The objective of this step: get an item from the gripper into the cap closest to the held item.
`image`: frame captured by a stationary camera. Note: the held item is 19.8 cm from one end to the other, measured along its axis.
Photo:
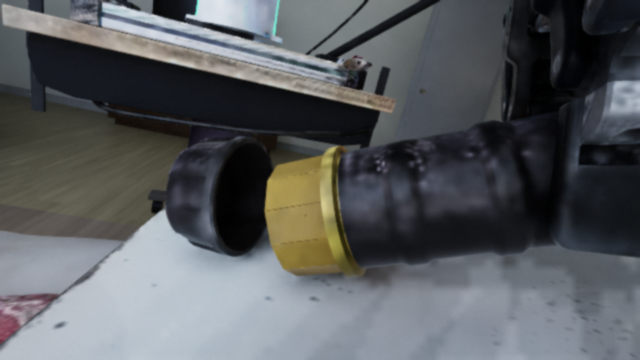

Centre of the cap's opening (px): (248, 196)
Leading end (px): (292, 218)
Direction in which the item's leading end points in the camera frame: [-0.93, 0.17, 0.32]
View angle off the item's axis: 65.7°
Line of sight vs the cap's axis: 60.1°
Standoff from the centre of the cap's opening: 22.1 mm
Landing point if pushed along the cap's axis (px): (246, 211)

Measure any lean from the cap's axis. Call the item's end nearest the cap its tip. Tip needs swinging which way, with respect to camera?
Toward the camera.

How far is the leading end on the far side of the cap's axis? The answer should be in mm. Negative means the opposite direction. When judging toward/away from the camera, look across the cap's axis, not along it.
-0.4

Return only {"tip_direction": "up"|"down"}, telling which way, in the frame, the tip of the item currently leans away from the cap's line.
{"tip_direction": "down"}

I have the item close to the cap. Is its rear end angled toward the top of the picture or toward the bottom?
Top
